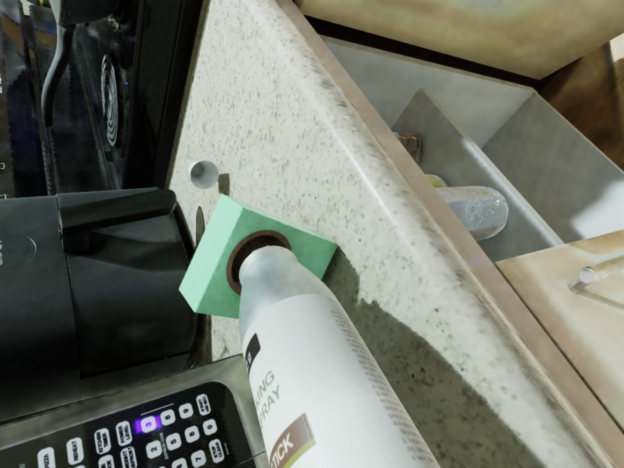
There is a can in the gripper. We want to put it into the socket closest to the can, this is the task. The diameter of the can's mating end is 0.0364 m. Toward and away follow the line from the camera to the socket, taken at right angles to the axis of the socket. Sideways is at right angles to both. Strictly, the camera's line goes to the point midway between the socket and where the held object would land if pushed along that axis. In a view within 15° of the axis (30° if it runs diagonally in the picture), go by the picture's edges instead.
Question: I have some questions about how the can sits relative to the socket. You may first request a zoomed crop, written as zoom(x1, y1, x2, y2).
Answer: zoom(180, 108, 540, 468)
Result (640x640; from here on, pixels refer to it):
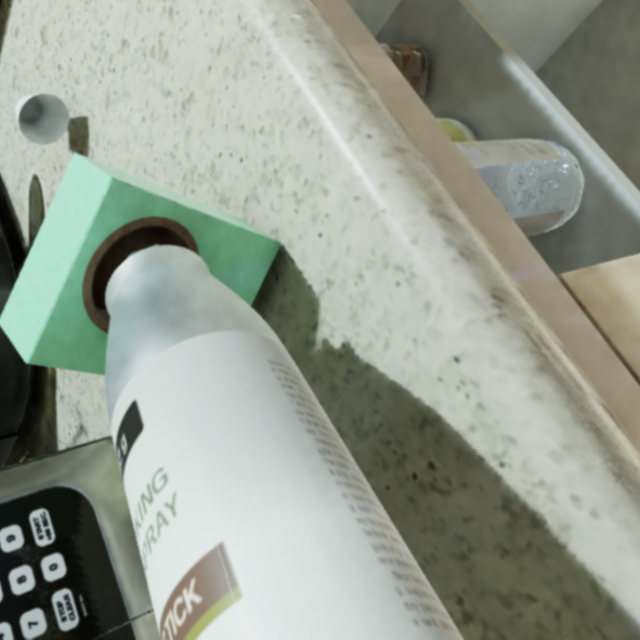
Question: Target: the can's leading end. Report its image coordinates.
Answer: [151, 275]
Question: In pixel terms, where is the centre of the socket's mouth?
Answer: [144, 278]
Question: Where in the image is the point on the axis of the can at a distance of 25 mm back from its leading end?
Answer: [169, 318]
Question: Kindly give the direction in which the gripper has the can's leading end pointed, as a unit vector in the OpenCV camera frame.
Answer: [-0.32, -0.48, 0.82]
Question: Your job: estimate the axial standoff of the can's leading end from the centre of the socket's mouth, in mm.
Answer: 8.6
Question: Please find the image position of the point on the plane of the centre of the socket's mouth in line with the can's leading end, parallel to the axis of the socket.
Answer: [140, 266]
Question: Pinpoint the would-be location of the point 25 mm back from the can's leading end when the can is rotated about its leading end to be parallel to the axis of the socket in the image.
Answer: [188, 306]
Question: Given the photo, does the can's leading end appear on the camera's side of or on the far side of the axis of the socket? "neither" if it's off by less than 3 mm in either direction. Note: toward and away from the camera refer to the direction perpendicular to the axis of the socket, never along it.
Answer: camera's side
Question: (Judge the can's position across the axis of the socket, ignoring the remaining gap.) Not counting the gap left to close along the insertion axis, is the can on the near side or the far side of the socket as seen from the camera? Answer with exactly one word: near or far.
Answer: near
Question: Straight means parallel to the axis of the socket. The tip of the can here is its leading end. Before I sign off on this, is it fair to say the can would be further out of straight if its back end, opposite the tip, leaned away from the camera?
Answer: No
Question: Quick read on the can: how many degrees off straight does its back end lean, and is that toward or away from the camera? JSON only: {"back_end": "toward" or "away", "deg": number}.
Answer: {"back_end": "toward", "deg": 5}
